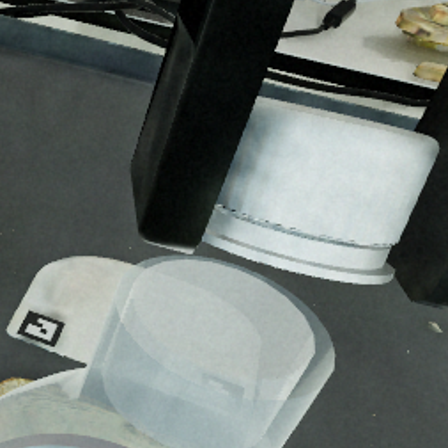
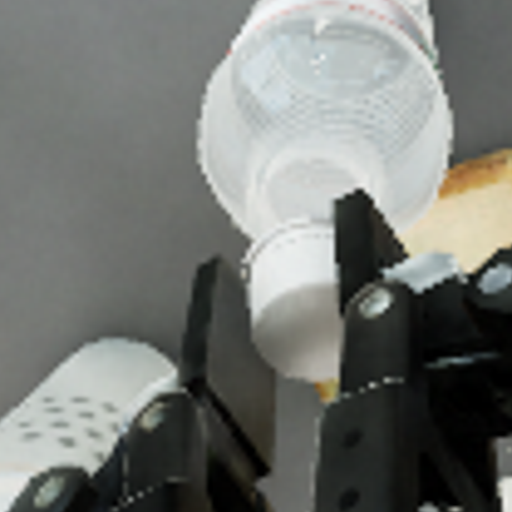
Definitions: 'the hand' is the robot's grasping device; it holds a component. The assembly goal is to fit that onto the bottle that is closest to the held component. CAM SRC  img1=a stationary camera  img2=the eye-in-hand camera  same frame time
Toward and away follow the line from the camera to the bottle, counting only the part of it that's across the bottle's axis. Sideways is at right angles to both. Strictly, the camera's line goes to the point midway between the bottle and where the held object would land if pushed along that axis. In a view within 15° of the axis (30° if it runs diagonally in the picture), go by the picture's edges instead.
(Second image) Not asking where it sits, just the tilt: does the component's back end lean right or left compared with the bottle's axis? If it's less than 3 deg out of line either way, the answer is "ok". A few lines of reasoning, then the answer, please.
Leading end at (313, 270)
10 mm back along its center line: (318, 307)
If it were straight, that would be at (310, 293)
The difference has a component of 9.8 px right
At about 5.43 px/mm, that's 9.8 / 5.43 = 1.8 mm
Its back end leans asin(1.8 / 10) = 10° that way, so its leading end points left
Answer: right
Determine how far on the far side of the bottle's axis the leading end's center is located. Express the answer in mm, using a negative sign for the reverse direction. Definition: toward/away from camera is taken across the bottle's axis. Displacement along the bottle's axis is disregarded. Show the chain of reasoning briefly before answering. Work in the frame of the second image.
The second image: leading end at (313, 270), bottle at (313, 211)
The first image: leading end at (270, 245), bottle at (221, 313)
Let g be the gap along the axis, d the offset away from the second image's camera, and s the offset to the right in the second image
s ≈ 1.4 mm
In the second image it looks 10.9 mm out along the axis: 0.38 g + 0.93 d - 0.01 s = 10.9
In the first image it looks 10.0 mm out along the axis: 0.82 g + 0.54 d + 0.17 s = 10.0
Solving: g = 5.7 mm, d = 9.4 mm
Answer: 9.4
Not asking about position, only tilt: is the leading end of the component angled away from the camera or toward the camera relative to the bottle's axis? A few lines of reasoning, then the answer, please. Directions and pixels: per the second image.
Leading end at (313, 270)
10 mm back along its center line: (318, 307)
If it were straight, that would be at (310, 293)
The difference has a component of 13.9 px away from the camera
At about 5.02 px/mm, that's 13.9 / 5.02 = 2.8 mm
Its back end leans asin(2.8 / 10) = 16° that way, so its leading end points toward the camera
Answer: toward
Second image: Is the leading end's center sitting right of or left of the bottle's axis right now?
right
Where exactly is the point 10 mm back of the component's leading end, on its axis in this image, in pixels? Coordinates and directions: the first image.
(300, 166)
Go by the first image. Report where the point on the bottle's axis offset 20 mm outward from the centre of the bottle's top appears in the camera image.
(291, 170)
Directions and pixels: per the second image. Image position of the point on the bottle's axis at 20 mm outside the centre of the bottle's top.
(307, 254)
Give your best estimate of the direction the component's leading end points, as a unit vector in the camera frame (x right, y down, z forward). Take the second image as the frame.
[-0.04, -0.49, 0.87]
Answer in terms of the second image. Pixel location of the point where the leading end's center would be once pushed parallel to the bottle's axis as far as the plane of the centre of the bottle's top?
(315, 257)
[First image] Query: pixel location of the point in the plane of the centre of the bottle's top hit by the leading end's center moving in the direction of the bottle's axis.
(252, 280)
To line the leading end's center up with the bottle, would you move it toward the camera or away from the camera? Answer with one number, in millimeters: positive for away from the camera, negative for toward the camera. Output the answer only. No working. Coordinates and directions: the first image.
-9.5
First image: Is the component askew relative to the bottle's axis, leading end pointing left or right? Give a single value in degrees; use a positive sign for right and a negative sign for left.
5
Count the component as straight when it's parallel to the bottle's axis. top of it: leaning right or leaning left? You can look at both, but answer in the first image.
left
